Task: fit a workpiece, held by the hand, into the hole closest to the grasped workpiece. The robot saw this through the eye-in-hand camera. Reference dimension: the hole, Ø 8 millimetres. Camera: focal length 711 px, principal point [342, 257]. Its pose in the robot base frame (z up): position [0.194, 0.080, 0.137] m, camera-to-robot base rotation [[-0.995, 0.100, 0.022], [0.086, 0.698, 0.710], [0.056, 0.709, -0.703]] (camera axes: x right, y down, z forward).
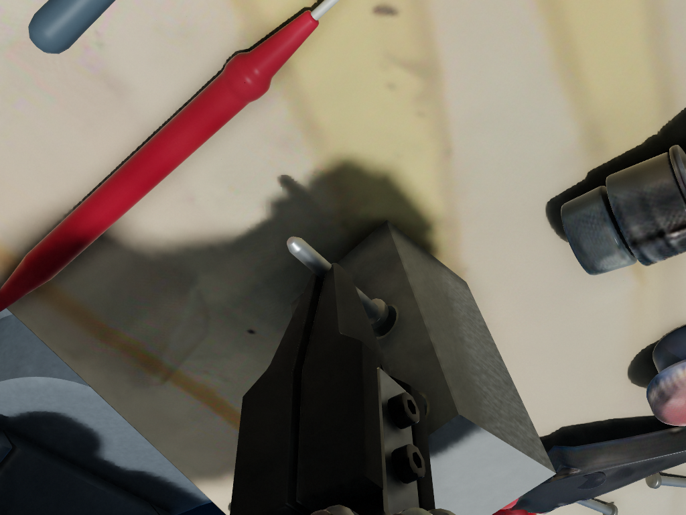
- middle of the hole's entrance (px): [383, 321]
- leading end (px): [378, 317]
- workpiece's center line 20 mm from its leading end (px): [325, 271]
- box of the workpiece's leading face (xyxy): [366, 304, 391, 330]
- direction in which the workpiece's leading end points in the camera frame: [0.60, 0.54, 0.59]
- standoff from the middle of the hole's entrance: 2 mm
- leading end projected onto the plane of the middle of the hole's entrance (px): [385, 321]

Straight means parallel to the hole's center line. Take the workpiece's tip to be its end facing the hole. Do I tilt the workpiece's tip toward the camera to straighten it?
Yes.

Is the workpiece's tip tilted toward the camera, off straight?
No.

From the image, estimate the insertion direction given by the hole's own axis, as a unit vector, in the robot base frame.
[-0.62, 0.78, 0.00]

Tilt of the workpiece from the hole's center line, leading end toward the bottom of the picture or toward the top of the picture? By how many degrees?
down, 6°

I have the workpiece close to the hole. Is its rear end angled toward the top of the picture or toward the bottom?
Top

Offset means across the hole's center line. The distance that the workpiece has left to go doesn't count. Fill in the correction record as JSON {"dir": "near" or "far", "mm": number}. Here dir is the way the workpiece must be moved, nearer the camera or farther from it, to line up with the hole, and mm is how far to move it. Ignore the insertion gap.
{"dir": "far", "mm": 1}

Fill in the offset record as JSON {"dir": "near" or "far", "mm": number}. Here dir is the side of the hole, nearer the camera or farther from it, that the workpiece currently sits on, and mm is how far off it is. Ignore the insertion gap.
{"dir": "near", "mm": 1}

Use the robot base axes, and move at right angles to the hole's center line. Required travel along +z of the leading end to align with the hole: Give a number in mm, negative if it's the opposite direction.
-1

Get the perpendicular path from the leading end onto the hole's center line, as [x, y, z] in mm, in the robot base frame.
[0.4, 0.3, -0.5]
